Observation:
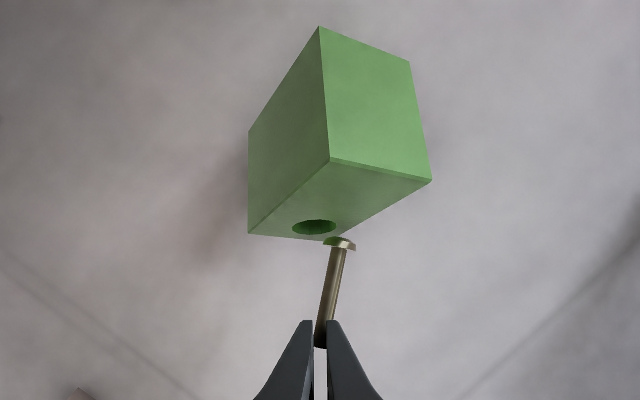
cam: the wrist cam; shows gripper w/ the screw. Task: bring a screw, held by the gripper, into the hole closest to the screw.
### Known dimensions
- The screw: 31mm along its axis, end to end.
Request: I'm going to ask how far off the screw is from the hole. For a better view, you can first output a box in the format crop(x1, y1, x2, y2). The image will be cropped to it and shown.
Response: crop(210, 170, 430, 390)
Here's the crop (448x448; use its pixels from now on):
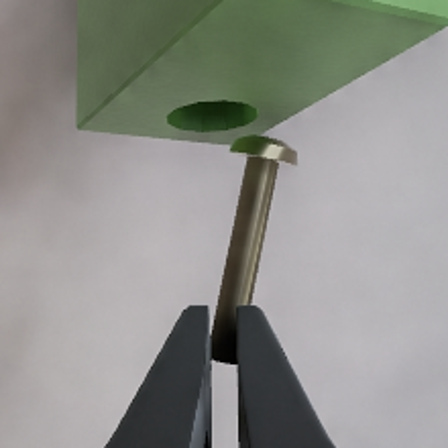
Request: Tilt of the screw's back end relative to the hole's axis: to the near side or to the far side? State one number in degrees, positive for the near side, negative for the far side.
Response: -13
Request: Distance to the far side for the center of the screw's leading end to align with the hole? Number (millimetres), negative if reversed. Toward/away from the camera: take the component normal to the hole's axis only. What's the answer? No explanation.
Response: -3.1
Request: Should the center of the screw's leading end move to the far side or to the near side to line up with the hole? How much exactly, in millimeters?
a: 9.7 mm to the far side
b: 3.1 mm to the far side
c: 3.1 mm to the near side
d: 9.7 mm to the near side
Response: c
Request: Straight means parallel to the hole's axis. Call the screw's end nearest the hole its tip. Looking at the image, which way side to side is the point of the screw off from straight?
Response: Right
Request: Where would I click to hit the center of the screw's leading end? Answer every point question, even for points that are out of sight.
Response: [267, 138]
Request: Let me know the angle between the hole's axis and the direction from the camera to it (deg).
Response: 71°
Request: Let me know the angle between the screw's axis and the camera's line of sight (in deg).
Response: 85°
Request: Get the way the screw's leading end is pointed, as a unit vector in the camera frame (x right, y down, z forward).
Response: [0.21, -0.96, 0.17]
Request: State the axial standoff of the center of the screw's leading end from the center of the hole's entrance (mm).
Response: 2.9 mm
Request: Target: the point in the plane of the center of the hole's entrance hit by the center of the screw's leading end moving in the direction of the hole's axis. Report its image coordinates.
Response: [265, 120]
